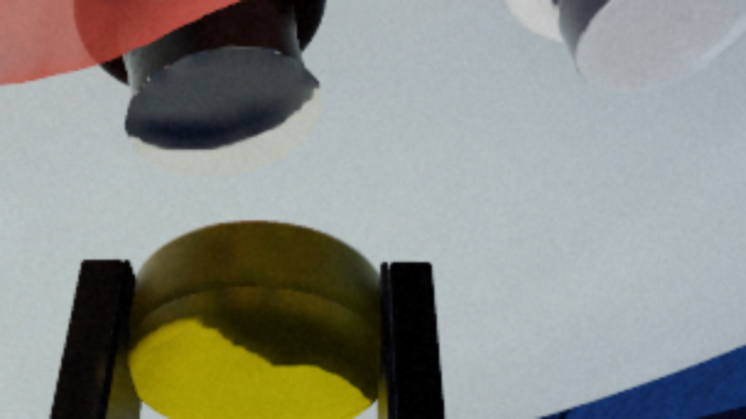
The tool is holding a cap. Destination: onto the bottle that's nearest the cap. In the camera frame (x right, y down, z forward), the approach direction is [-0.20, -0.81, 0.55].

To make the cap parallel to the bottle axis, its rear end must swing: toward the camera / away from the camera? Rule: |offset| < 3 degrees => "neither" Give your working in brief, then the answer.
If it were straight, the cap would be seen about 62° from end-on
It's seen about 56° from end-on
Its rear end leans 62 - 56 = 6° toward the camera, so its leading end points away from the camera
Answer: away
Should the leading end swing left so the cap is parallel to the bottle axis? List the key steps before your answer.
Leading end at x=260, y=297
10 mm back along its center line: x=257, y=352
If it were straight, that would be at x=271, y=354
The difference has a component of 13.2 px left
At about 6.58 px/mm, that's 13.2 / 6.58 = 2.0 mm
Its rear end leans asin(2.0 / 10) = 12° that way, so its leading end points right
Answer: yes
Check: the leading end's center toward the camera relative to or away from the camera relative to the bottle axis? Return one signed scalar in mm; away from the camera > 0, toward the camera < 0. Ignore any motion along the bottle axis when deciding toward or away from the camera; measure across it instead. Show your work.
Leading end at x=260, y=297, bottle at x=225, y=118
Gap along the axis ≈ 37.1 mm
Pushed straight on, it lands at x=223, y=119
Its miss has a component of 0.8 px away from the camera
Scale that way ≈ 3.51 px/mm
Offset = 0.8 / 3.51 = 0.2 mm
Answer: 0.2
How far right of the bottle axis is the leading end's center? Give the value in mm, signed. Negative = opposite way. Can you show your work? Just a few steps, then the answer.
Leading end at x=260, y=297, bottle at x=225, y=118
Gap along the axis ≈ 37.1 mm
Pushed straight on, it lands at x=223, y=119
Its miss has a component of 2.0 px left
Scale that way ≈ 5.56 px/mm
Offset = 2.0 / 5.56 = 0.4 mm
Answer: -0.4
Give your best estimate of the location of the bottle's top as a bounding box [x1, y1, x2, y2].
[125, 47, 323, 177]
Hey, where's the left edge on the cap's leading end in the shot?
x=137, y=302
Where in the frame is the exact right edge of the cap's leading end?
x=385, y=293
